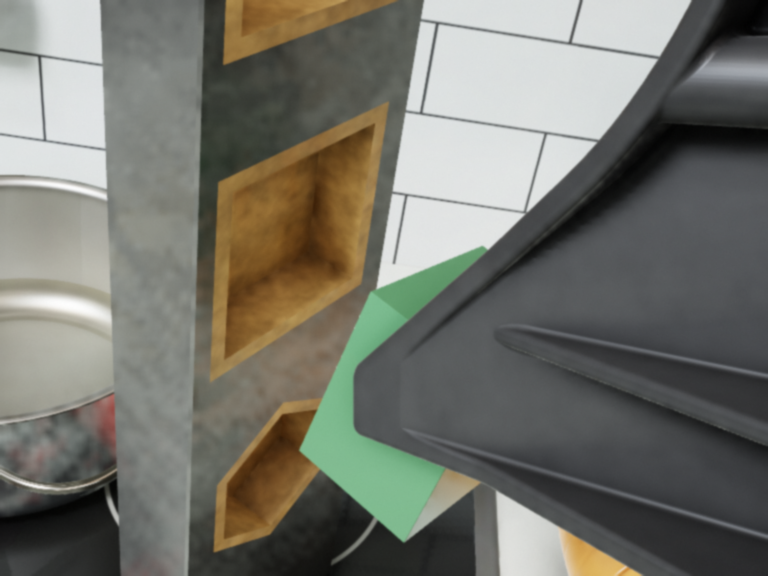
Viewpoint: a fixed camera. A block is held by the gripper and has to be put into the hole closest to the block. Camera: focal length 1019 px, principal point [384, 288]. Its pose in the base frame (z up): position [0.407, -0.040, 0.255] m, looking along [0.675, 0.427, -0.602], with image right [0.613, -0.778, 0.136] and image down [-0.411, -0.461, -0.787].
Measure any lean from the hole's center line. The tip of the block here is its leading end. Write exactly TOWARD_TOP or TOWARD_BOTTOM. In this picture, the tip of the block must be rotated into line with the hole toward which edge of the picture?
TOWARD_BOTTOM
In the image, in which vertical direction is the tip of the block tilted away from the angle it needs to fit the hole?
Up
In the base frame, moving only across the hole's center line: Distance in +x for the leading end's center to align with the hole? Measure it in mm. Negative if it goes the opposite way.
2
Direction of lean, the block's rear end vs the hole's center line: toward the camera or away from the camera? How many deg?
away, 4°
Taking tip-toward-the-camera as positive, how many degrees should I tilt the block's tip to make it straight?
-4 degrees
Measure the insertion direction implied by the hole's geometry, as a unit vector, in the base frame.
[0.00, 1.00, 0.00]
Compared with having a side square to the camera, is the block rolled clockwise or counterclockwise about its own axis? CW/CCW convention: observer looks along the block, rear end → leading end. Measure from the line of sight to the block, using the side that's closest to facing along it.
counterclockwise
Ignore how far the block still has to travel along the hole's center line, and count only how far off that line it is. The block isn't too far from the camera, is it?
Yes, it is.
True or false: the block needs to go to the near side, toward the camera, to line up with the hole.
True
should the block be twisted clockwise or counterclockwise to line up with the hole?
counterclockwise
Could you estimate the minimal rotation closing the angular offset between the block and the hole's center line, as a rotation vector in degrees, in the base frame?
[-7, 0, 1]
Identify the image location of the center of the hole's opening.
[300, 240]
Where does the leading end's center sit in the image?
[393, 344]
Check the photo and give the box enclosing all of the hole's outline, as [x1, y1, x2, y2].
[224, 122, 375, 360]
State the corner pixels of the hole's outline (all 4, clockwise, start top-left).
[232, 192], [375, 122], [352, 277], [224, 360]
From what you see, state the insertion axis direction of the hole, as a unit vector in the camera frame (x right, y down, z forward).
[-0.78, -0.46, 0.43]
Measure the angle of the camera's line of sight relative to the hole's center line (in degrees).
59°
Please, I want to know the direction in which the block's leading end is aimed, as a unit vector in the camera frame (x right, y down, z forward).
[-0.74, -0.57, 0.36]
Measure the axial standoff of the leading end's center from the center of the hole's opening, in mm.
27 mm
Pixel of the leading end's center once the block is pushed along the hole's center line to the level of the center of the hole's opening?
[290, 280]
